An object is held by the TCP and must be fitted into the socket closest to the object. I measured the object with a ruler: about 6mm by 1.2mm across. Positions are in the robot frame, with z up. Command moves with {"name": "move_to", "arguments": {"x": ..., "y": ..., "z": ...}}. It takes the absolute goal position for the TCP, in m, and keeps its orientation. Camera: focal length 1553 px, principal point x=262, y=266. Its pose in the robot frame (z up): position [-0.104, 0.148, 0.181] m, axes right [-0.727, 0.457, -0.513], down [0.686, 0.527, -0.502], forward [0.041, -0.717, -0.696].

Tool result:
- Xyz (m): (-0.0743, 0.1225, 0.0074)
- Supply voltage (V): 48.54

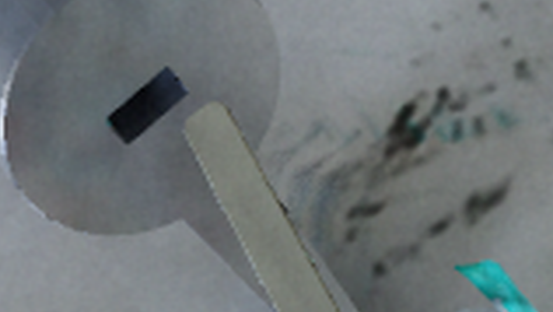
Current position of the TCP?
(-0.0743, 0.1225, 0.0074)
